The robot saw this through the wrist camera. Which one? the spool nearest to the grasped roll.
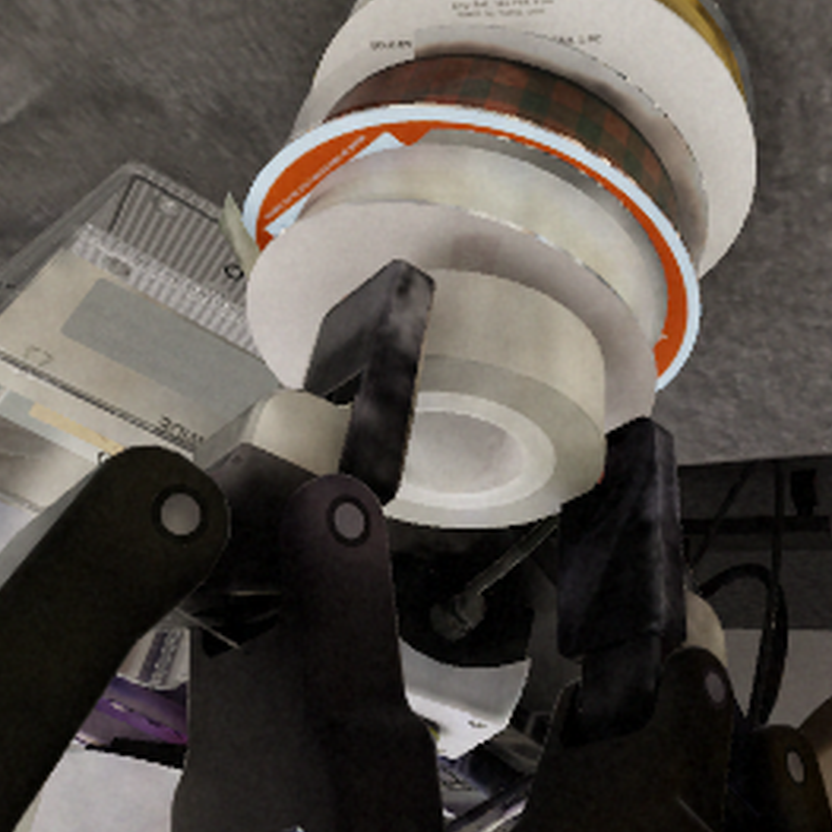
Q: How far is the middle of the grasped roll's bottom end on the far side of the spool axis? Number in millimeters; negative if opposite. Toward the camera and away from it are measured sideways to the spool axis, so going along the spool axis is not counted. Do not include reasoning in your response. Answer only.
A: -9.0

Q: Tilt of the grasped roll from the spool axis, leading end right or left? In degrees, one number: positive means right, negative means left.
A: -8

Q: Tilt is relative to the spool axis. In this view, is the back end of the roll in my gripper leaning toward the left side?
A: No

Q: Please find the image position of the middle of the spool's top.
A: (447, 362)

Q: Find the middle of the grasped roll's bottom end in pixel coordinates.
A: (460, 368)

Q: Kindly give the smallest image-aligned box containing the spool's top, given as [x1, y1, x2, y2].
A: [247, 204, 657, 476]

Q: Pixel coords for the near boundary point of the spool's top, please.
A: (490, 219)

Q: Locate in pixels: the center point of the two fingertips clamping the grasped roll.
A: (509, 363)

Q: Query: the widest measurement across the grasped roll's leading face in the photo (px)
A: 293

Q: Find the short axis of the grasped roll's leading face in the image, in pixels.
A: 175

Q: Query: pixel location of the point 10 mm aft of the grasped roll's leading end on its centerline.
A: (454, 413)

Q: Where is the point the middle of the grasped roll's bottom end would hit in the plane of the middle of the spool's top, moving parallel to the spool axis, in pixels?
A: (468, 340)

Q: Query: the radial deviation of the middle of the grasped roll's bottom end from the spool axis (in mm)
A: 9.4
